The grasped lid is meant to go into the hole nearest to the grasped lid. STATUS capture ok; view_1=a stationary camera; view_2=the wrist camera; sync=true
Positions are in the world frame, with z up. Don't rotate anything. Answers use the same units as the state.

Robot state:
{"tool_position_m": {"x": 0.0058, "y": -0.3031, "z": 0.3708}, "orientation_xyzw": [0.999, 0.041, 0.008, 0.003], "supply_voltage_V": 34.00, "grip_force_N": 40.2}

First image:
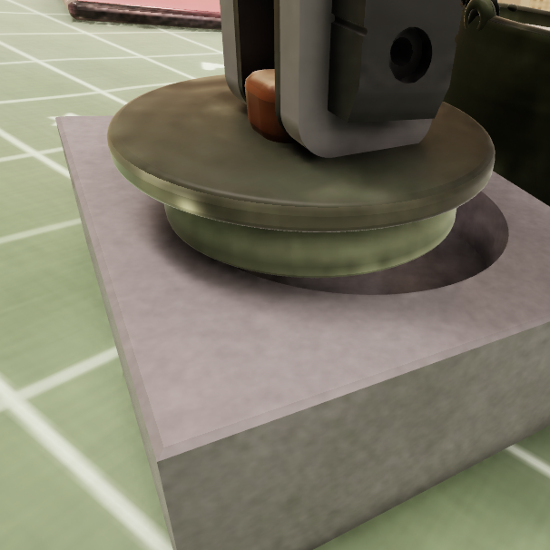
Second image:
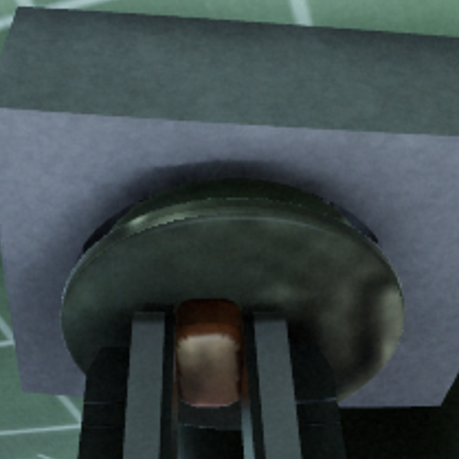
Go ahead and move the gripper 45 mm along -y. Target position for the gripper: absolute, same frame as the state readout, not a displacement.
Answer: {"x": 0.0058, "y": -0.3481, "z": 0.3708}
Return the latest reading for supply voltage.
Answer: 34.00 V
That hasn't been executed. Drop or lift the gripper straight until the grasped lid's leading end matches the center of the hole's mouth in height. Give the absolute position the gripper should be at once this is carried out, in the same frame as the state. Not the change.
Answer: {"x": 0.0058, "y": -0.3031, "z": 0.3690}
